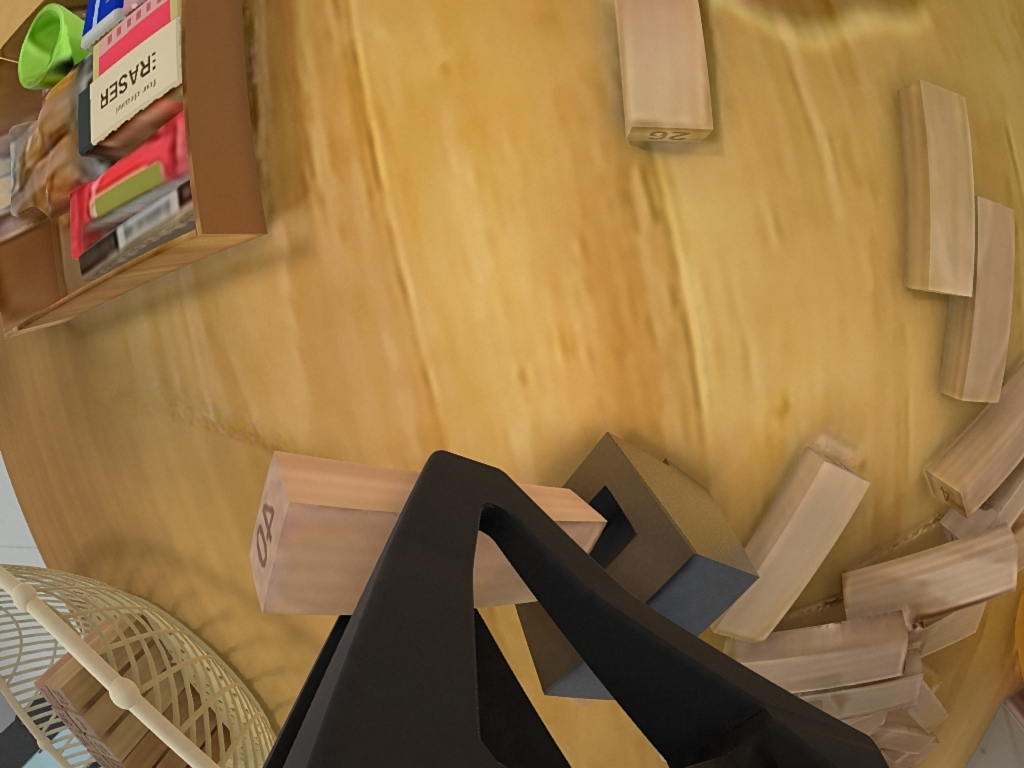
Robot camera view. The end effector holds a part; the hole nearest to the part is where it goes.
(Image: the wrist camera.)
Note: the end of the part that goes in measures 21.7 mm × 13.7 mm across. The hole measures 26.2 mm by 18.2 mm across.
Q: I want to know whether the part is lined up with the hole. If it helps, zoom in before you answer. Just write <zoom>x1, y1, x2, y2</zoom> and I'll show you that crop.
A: <zoom>200, 170, 720, 690</zoom>
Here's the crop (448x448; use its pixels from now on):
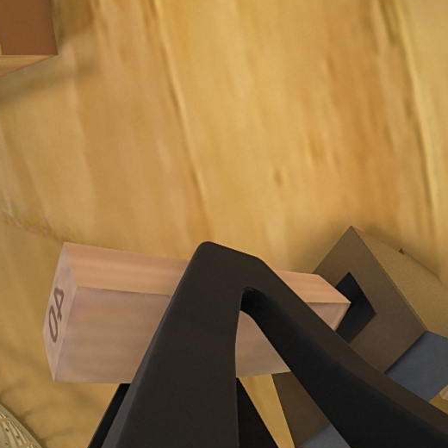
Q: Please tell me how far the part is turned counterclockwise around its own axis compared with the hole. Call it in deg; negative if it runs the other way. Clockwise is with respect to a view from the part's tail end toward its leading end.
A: 10
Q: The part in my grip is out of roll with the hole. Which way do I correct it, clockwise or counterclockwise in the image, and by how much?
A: Clockwise, by 10°.
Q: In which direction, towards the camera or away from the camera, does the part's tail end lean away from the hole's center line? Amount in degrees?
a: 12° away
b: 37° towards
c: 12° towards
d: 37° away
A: c
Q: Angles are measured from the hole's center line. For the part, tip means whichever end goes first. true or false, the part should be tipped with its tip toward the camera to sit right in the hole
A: true
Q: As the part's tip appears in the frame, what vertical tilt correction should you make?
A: Tip tilted down
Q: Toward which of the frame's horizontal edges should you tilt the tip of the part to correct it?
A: Toward the bottom edge
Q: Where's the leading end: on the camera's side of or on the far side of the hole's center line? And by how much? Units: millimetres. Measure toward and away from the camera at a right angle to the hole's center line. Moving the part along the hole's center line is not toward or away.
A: far side, 0.4 mm
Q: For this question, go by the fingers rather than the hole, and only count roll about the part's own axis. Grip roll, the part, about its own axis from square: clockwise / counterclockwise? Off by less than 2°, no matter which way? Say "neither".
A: counterclockwise
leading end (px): (316, 321)
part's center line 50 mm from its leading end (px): (138, 319)
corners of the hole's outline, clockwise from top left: (349, 270), (377, 313), (311, 381), (293, 334)
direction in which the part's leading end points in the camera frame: [0.74, 0.21, 0.64]
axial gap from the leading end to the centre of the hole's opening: 5.0 mm
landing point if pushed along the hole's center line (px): (330, 326)
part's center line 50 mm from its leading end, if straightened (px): (139, 251)
